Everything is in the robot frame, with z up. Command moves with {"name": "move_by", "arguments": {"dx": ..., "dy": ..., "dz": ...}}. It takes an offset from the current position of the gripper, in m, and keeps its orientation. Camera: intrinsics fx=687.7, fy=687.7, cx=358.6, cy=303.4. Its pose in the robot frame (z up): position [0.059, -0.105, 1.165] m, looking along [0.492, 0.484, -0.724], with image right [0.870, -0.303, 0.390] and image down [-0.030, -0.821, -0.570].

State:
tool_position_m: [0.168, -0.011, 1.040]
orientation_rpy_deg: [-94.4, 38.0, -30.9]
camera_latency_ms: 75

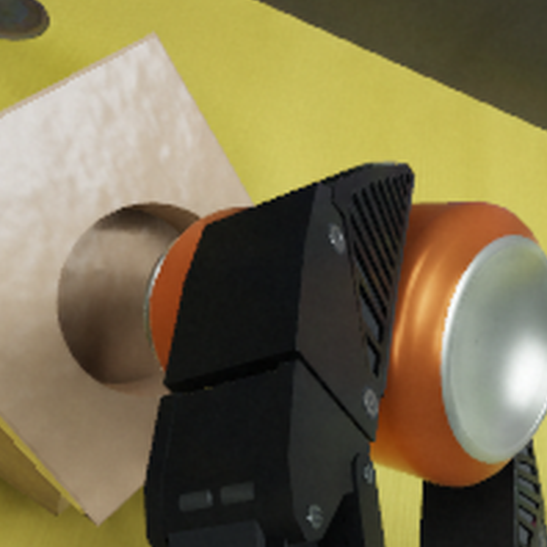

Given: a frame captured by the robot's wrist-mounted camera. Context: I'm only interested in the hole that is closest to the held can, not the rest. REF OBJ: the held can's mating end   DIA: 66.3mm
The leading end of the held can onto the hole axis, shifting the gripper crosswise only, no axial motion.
{"name": "move_by", "arguments": {"dx": -0.008, "dy": 0.000, "dz": 0.002}}
